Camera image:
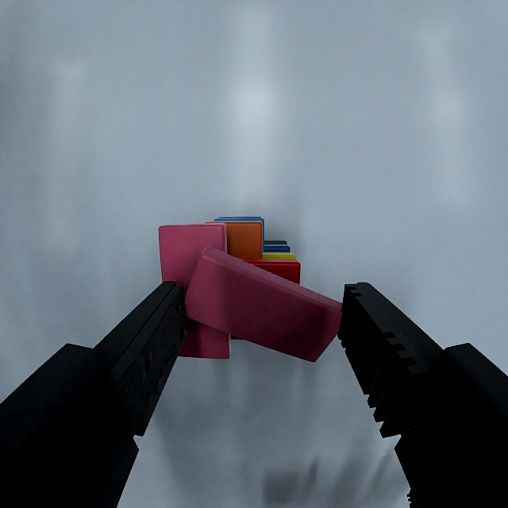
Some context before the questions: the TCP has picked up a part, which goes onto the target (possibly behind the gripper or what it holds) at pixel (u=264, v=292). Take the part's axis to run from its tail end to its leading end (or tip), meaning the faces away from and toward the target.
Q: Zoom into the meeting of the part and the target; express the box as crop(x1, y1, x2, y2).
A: crop(90, 160, 350, 420)
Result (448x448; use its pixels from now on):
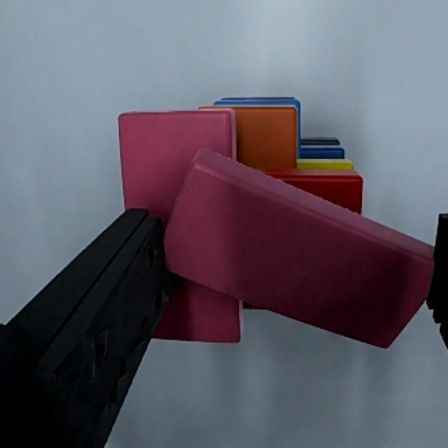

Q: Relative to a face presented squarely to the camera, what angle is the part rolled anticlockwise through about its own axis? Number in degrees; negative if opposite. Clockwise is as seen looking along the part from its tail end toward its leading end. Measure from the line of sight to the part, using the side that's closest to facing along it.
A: -28

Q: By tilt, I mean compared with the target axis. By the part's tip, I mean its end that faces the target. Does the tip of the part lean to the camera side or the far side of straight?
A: It leans to the camera side, by 11°.

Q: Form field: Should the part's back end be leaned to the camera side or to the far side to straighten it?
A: The back end should be leaned 11° to the camera side.

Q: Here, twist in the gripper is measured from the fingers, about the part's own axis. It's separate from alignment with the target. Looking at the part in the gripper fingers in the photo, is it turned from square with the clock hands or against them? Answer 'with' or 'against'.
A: with

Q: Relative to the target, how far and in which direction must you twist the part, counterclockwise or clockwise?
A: Twist it 24° counterclockwise.

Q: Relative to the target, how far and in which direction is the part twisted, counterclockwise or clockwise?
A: It's twisted 24° clockwise.

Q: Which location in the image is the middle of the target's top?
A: (300, 228)

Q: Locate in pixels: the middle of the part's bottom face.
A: (302, 248)

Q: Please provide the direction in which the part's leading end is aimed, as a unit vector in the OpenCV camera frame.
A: [0.02, -0.37, 0.93]

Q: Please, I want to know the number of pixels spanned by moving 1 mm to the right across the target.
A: 5.5

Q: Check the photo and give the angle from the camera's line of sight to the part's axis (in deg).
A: 33

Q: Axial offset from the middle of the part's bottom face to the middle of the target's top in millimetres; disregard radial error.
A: 9.0 mm

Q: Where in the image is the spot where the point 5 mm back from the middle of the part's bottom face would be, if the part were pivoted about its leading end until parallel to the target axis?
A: (302, 259)

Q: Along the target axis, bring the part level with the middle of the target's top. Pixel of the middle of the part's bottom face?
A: (301, 230)

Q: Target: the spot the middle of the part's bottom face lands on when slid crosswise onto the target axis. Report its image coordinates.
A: (300, 246)
